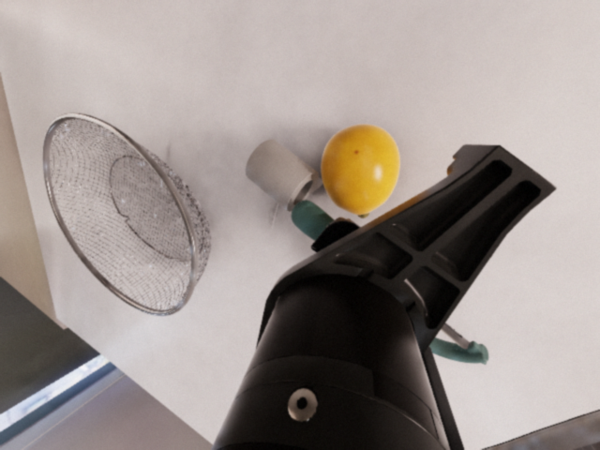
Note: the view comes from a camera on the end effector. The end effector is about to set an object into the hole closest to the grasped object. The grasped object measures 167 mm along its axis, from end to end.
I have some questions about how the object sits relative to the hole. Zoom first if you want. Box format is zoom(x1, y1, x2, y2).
zoom(250, 150, 350, 250)
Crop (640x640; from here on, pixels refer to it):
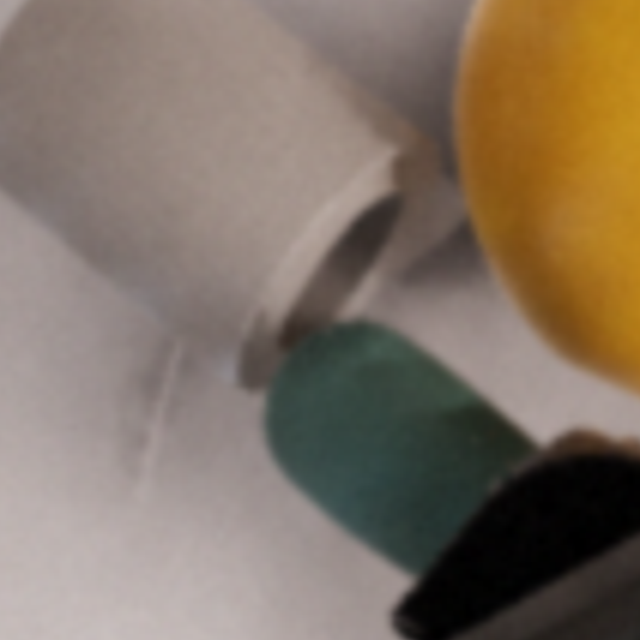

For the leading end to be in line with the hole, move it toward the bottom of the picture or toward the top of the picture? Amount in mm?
13.1 mm up

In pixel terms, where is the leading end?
(288, 361)

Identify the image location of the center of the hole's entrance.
(340, 273)

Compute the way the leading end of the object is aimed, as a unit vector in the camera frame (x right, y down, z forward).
[-0.74, -0.63, 0.23]

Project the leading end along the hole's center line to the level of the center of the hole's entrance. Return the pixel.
(272, 347)

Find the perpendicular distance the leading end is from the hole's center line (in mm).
13.4
